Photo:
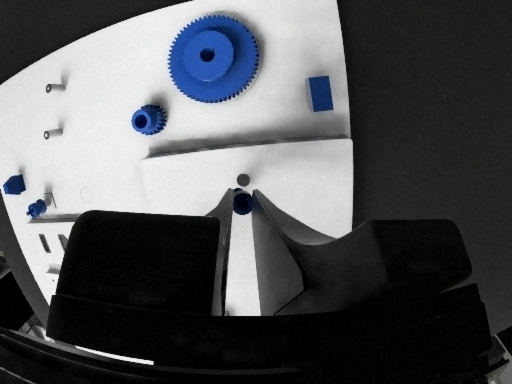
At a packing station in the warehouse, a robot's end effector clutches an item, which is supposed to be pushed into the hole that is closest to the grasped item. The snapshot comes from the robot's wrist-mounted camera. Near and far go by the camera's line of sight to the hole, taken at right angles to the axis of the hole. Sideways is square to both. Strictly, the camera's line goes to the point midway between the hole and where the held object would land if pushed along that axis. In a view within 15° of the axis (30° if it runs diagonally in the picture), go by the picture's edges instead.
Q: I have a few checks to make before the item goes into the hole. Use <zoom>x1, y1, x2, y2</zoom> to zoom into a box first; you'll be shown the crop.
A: <zoom>200, 150, 300, 250</zoom>
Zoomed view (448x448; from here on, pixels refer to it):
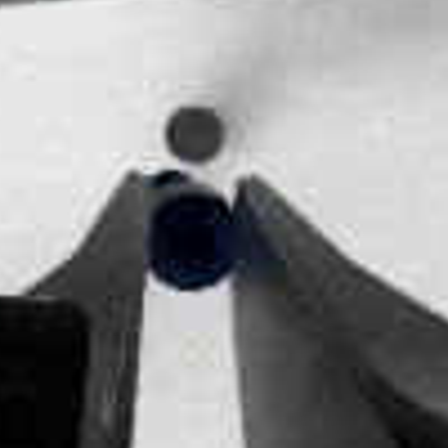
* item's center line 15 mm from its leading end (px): (180, 219)
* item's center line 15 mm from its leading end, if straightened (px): (155, 232)
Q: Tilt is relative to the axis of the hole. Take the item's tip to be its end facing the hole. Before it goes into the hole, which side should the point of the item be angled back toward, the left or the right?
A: It should be angled back toward the right.
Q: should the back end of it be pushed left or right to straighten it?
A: left
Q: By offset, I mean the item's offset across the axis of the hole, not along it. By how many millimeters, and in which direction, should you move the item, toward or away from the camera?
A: 7.9 mm toward the camera
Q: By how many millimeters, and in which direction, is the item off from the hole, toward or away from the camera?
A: 7.9 mm away from the camera
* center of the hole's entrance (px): (194, 134)
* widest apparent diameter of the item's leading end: 56 px
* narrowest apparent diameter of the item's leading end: 54 px
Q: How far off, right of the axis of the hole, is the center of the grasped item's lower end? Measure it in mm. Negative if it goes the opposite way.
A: -0.2
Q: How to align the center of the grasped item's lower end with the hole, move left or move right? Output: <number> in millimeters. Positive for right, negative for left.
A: 0.2
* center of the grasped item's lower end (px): (169, 196)
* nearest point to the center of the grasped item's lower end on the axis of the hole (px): (189, 148)
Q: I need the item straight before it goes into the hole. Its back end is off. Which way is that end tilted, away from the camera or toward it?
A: Toward the camera.
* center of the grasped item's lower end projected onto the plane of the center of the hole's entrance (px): (175, 180)
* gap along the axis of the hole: 7.4 mm
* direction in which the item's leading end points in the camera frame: [-0.17, -0.20, 0.97]
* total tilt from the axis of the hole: 15°
